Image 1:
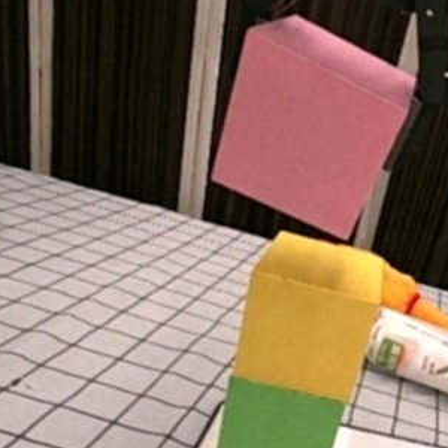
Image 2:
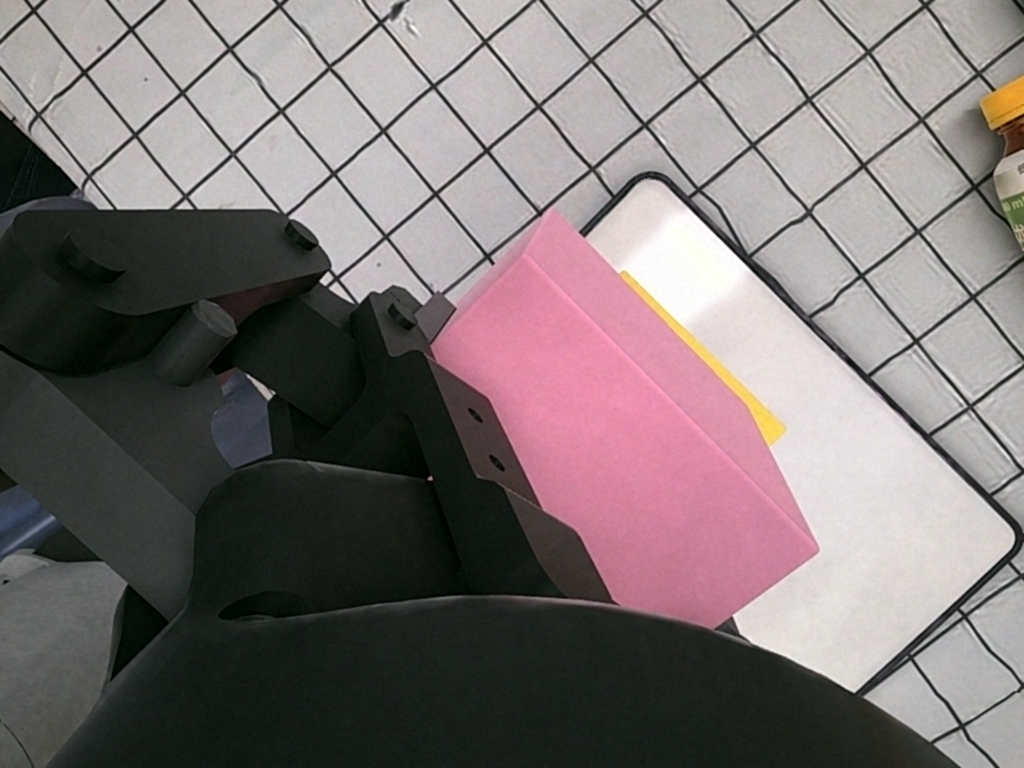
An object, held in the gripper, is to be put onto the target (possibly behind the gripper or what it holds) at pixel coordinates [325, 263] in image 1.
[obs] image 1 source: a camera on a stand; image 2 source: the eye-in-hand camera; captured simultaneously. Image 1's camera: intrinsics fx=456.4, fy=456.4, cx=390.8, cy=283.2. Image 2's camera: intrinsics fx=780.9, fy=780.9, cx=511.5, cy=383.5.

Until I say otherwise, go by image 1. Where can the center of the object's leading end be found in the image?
(299, 183)
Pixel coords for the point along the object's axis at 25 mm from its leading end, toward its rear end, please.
(314, 142)
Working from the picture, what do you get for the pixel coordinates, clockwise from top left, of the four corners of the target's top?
(280, 230), (383, 258), (381, 303), (249, 269)
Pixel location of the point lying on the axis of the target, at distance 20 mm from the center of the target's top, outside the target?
(333, 232)
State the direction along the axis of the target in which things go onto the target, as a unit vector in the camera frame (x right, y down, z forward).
[-0.28, 0.88, 0.38]
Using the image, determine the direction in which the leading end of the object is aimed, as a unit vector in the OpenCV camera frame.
[-0.42, 0.72, 0.55]
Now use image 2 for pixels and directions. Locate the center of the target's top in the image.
(624, 430)
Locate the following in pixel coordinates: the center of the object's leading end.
(551, 402)
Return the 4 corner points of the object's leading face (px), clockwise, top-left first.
(552, 204), (750, 407), (549, 570), (362, 398)
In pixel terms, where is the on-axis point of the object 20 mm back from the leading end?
(545, 432)
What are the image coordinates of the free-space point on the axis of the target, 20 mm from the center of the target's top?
(628, 438)
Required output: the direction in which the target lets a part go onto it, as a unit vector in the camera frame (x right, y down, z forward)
[0.08, -0.06, 1.00]
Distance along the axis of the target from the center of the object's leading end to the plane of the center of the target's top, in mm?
43.7 mm
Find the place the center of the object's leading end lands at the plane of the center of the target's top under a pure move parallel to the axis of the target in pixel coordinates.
(554, 390)
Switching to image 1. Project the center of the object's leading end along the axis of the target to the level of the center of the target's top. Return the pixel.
(284, 256)
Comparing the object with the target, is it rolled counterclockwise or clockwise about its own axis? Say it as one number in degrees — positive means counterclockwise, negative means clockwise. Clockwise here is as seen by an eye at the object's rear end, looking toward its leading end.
-1
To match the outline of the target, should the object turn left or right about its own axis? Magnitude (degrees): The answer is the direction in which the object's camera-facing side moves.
1 degree right
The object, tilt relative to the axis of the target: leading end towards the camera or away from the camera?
away
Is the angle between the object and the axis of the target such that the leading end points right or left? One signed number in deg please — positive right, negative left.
-8
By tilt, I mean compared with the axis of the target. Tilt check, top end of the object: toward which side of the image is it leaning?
Right
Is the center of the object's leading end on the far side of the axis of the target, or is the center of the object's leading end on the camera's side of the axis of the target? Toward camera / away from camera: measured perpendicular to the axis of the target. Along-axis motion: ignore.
camera's side
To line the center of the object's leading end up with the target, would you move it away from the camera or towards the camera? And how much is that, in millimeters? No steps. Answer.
4.3 mm away
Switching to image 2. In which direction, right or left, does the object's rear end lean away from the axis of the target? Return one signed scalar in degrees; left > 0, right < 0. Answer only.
+2
